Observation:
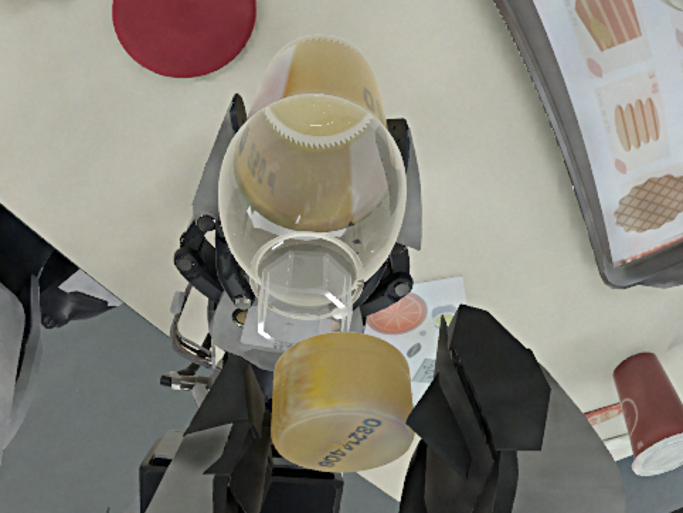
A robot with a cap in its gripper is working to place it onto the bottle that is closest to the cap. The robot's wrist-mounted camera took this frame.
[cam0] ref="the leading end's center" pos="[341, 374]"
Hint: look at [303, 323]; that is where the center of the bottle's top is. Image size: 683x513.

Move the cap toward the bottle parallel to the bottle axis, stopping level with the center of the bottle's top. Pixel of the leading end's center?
[340, 317]
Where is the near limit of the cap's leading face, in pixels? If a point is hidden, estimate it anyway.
[344, 330]
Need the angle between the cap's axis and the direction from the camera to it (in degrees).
54.1 degrees
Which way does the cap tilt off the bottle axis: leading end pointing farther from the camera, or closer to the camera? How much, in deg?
Closer, 1.0 degrees
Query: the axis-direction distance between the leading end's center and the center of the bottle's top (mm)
16.9 mm
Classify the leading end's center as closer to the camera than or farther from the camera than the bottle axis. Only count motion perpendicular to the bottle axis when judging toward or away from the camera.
Closer
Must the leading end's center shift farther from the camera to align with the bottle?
Yes
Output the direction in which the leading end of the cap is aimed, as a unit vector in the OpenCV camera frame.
[0.00, -0.79, 0.61]
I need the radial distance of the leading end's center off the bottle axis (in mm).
9.0 mm
